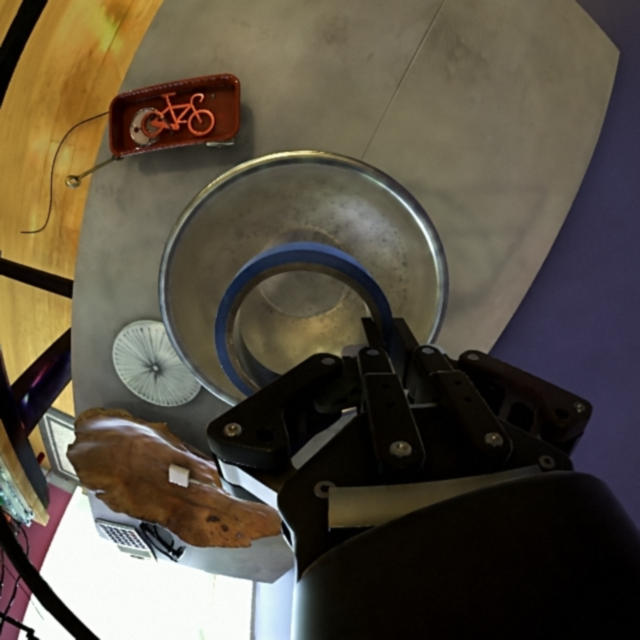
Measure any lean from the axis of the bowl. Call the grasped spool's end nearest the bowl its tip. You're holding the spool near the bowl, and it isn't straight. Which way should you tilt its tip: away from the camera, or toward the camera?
toward

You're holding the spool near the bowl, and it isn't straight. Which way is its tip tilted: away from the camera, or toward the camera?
away

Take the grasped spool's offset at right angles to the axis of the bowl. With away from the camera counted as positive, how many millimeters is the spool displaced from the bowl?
-1.7 mm

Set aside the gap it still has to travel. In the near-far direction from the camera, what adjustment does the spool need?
Move it farther from the camera.

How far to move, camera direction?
1.7 mm away from the camera.

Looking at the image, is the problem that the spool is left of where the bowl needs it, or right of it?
It's left of it.
